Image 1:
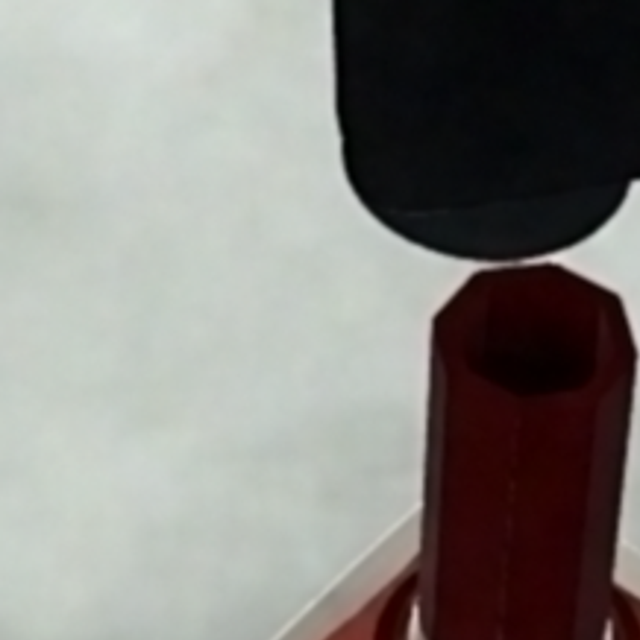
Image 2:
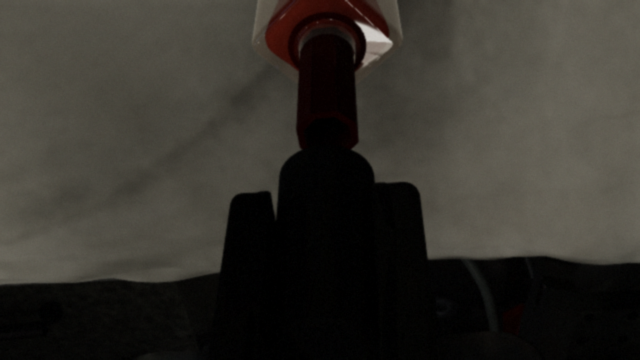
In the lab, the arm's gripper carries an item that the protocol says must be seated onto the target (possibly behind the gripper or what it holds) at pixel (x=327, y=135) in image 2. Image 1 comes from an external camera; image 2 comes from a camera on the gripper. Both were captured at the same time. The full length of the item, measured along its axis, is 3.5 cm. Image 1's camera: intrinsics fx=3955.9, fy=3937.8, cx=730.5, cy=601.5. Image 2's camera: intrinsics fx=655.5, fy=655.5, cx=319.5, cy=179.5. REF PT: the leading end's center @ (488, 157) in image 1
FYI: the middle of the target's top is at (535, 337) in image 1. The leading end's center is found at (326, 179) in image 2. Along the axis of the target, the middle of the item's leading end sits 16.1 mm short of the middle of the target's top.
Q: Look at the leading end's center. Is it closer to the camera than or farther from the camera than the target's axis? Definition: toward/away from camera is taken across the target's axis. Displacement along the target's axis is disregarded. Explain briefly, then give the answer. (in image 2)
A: Image 2: leading end at (326, 179), target at (327, 135)
Image 1: leading end at (488, 157), target at (535, 337)
Let g be the gap along the axis, d the offset away from image 2's camera, and s the offset to the right in image 2
s ≈ -0.2 mm
In image 2 it looks 7.7 mm out along the axis: 0.65 g + 0.76 d = 7.7
In image 1 it looks -3.5 mm across the axis (right is positive): 0.99 d - 0.15 s = -3.5
Solving: g = 16.0 mm, d = -3.6 mm
Final answer: Closer
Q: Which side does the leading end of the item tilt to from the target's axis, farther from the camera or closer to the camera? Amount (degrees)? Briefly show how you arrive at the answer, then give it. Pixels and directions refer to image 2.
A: Leading end at (326, 179)
30 mm back along its center line: (327, 325)
If it were straight, that would be at (327, 323)
The difference has a component of 1.6 px farther from the camera
At about 3.92 px/mm, that's 1.6 / 3.92 = 0.4 mm
Its back end leans asin(0.4 / 30) = 1° that way, so its leading end points closer to the camera
Final answer: 1° closer
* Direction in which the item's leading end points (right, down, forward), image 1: [-0.11, 0.60, 0.79]
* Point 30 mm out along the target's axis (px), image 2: (328, 252)
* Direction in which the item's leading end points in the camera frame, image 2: [0.01, -0.70, 0.71]
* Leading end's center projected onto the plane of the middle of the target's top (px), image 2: (326, 121)
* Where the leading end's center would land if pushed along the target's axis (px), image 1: (476, 341)
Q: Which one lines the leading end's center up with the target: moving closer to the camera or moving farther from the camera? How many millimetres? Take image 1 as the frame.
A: 0.7 mm farther
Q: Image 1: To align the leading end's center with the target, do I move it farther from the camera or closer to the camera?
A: Farther
